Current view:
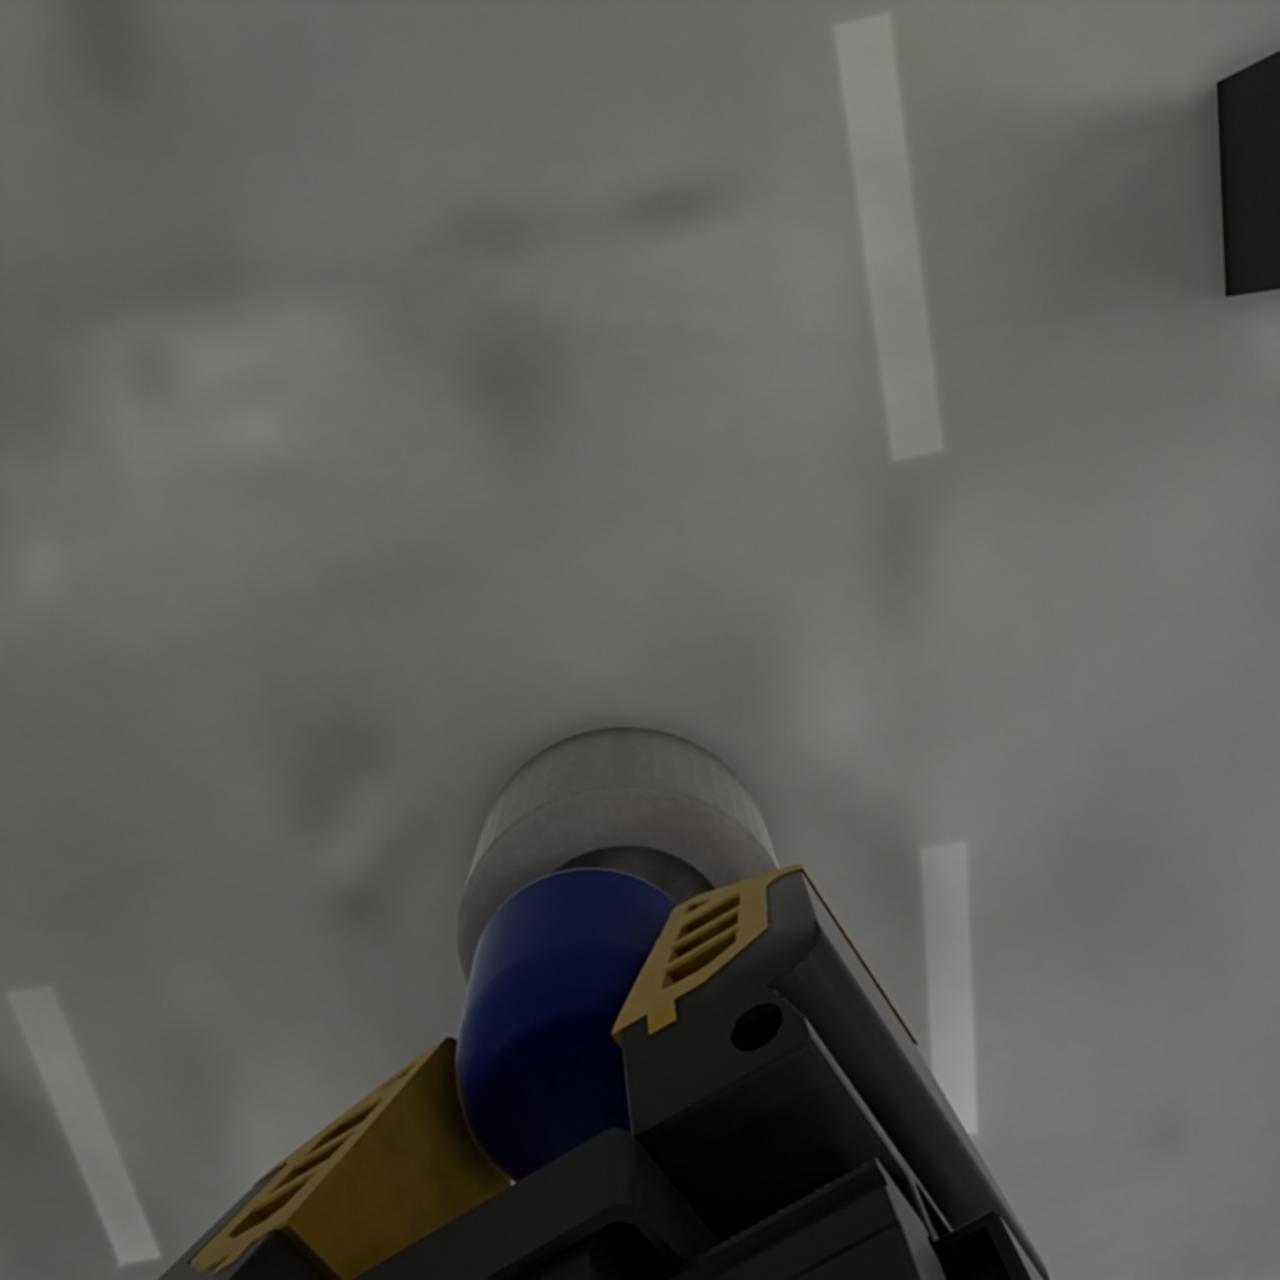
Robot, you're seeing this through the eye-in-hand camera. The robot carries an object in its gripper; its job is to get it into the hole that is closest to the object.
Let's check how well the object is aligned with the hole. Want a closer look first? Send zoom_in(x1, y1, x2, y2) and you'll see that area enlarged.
zoom_in(320, 740, 820, 1240)
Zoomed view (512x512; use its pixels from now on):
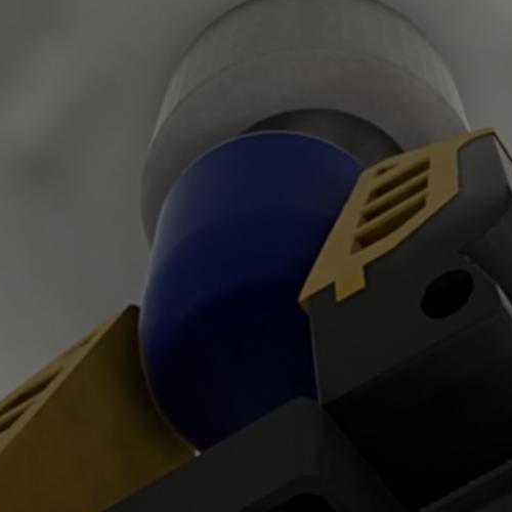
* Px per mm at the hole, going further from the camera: 4.3
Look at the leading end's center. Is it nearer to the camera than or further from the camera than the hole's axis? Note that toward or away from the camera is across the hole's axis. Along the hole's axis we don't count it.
Nearer
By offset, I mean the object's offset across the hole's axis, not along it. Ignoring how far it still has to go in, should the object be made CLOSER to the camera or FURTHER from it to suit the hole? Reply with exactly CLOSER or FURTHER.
FURTHER
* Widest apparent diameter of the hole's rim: 216 px
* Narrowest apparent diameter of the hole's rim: 190 px
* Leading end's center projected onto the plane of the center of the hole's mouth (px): [277, 183]
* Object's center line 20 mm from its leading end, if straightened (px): [271, 300]
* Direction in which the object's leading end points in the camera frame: [-0.05, -0.25, 0.97]
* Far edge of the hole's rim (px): [311, 298]
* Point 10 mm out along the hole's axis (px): [313, 234]
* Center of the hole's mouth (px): [313, 205]
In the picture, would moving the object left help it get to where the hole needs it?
No
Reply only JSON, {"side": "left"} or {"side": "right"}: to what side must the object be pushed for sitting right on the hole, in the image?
{"side": "right"}
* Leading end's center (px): [275, 231]
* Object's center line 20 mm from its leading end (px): [275, 300]
